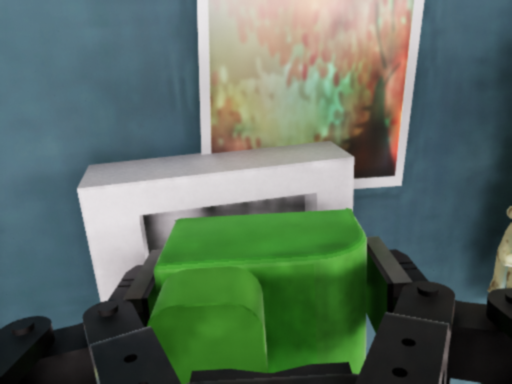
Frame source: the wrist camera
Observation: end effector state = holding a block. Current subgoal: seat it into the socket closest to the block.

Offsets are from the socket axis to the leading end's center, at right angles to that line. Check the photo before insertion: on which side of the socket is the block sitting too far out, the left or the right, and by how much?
The right, 9.7 mm

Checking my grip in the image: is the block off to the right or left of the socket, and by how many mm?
Right, 9.7 mm

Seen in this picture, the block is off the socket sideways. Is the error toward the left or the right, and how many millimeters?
Toward the right, 9.7 mm

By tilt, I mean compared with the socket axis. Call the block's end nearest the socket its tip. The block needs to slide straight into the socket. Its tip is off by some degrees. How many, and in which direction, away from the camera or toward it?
6.2 degrees, away from the camera.

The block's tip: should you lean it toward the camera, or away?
toward

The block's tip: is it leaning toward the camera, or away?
away

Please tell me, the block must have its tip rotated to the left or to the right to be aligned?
To the left.

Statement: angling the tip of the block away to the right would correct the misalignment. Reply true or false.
false
